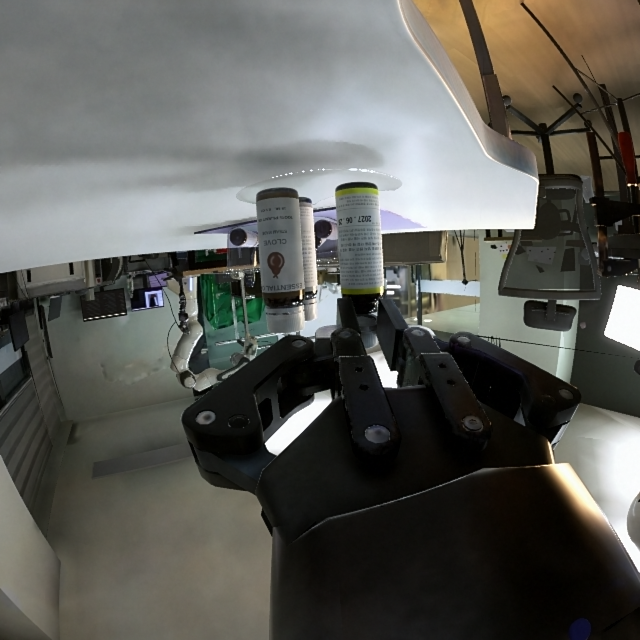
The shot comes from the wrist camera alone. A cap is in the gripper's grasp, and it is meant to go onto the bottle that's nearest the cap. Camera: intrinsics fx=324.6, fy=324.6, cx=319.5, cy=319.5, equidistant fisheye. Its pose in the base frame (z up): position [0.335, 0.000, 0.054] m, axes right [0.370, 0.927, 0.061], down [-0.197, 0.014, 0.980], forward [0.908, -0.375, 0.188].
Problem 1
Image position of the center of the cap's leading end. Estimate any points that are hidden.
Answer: [361, 318]
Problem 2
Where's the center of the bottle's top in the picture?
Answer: [363, 311]
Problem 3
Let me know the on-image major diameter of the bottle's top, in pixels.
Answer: 29 px
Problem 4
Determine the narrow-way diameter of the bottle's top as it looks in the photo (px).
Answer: 5 px
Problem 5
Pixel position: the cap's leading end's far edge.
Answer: [361, 311]
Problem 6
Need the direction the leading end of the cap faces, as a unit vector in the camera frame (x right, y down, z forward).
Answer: [0.01, -0.93, -0.38]
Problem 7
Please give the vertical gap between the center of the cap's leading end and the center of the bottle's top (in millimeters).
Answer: 4 mm
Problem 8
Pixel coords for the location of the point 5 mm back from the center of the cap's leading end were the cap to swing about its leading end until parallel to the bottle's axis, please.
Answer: [361, 327]
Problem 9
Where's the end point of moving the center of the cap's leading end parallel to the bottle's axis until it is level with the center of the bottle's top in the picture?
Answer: [361, 311]
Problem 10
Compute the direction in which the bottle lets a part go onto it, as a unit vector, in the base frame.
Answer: [0.00, 0.00, -1.00]
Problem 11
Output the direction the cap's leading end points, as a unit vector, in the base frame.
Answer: [-0.15, 0.14, -0.98]
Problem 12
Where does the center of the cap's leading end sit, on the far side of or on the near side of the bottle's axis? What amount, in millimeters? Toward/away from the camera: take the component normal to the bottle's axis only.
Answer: Unclear from this view: probably between 11 mm to the near side and 3 mm to the far side. A closer look or another angle would help.
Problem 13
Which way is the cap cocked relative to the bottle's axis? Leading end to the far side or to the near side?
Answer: Near side
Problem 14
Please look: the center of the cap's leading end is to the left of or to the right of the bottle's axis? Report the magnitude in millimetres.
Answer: Left, 1 mm
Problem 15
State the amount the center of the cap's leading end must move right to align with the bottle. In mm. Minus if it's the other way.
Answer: 1
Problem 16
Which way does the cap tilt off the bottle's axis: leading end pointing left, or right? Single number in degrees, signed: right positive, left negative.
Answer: 5
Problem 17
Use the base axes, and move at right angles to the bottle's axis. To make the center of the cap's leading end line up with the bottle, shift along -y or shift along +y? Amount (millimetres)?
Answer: +y, 1 mm
